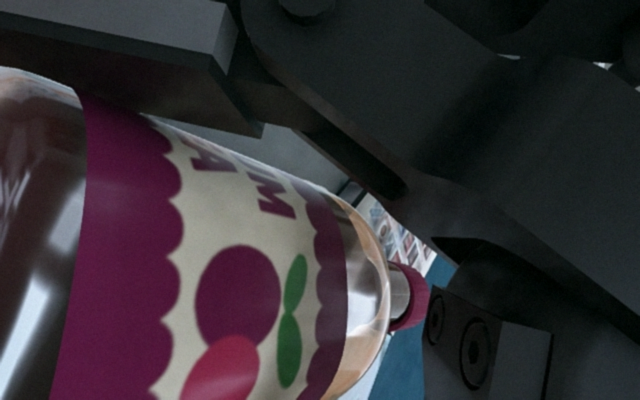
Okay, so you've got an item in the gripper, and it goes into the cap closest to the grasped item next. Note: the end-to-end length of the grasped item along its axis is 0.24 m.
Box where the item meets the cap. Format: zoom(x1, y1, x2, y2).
zoom(200, 100, 500, 400)
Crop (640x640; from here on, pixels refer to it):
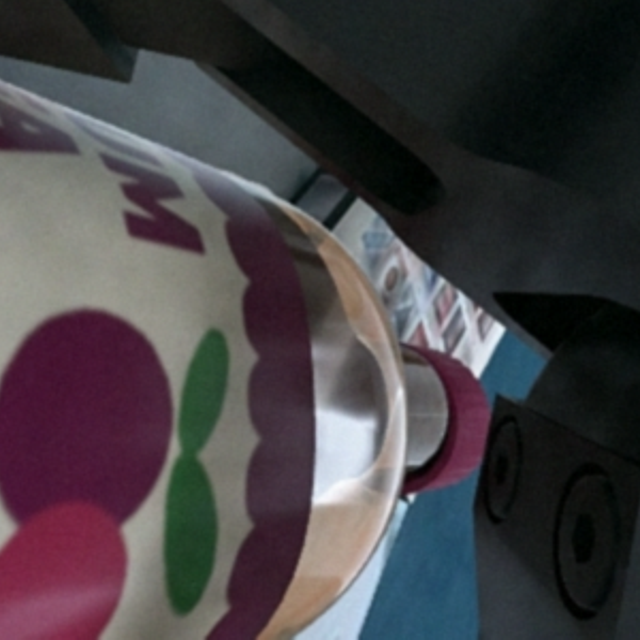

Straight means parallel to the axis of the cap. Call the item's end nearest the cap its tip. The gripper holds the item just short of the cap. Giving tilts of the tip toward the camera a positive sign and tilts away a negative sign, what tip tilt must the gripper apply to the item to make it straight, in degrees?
+2.4°

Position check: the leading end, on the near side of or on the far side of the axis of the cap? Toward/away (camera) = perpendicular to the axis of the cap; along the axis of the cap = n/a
near side

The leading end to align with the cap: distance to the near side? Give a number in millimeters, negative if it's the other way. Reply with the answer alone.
-2.3

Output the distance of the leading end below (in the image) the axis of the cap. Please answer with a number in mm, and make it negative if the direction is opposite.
-1.7

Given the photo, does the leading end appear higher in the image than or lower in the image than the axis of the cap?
higher

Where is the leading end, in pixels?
(387, 406)

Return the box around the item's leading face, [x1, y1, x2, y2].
[333, 343, 448, 473]

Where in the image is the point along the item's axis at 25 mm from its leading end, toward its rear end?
(324, 407)

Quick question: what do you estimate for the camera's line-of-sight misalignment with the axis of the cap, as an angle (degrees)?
28.3

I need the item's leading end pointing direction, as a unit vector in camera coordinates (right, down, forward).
[0.59, 0.21, 0.78]

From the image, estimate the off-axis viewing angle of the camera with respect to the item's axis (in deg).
25.8

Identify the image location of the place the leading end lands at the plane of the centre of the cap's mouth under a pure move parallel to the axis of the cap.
(397, 406)

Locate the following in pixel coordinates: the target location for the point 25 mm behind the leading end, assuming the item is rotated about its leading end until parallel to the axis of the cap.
(319, 407)

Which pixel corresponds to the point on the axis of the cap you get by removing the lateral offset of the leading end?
(378, 415)
